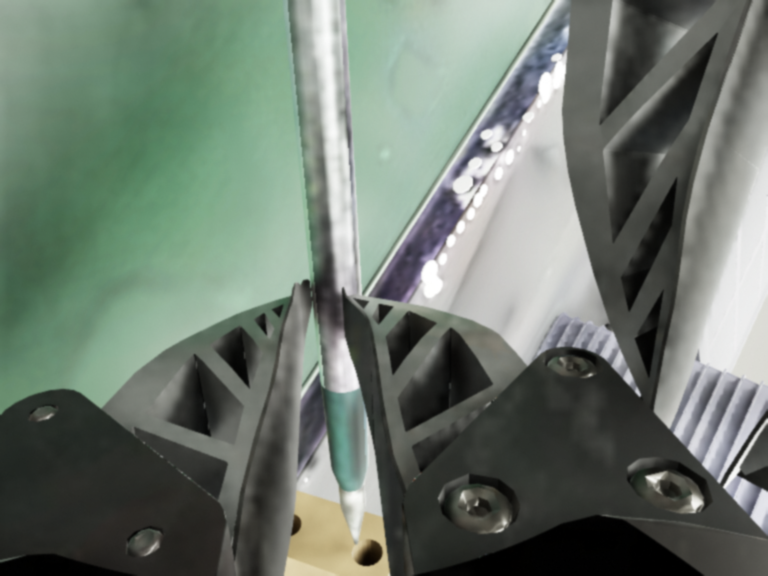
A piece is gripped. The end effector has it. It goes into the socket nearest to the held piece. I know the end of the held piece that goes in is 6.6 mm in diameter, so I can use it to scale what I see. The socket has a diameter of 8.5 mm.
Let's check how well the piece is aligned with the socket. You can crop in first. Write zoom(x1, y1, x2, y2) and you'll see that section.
zoom(310, 430, 450, 570)
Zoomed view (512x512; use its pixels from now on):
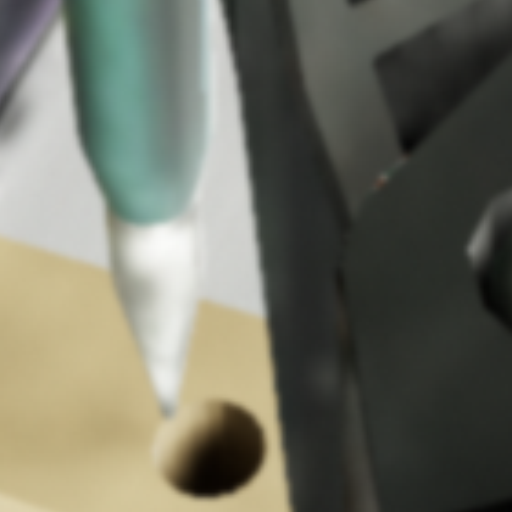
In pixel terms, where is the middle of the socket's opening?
(209, 447)
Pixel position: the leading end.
(169, 414)
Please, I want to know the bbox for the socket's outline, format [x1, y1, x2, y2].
[152, 399, 266, 497]
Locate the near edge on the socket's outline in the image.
(212, 498)
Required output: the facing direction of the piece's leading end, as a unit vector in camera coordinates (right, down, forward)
[0.03, 0.90, 0.43]
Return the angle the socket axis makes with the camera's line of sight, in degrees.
38.5°
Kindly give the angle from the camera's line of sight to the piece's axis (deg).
40.1°
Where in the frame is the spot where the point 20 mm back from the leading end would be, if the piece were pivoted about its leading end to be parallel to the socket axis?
(157, 218)
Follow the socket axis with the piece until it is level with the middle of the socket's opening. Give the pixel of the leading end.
(170, 433)
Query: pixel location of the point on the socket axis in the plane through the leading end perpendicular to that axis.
(208, 428)
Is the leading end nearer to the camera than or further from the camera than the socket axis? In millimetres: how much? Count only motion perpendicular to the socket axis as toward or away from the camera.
further, 1.5 mm
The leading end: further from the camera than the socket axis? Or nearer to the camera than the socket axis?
further
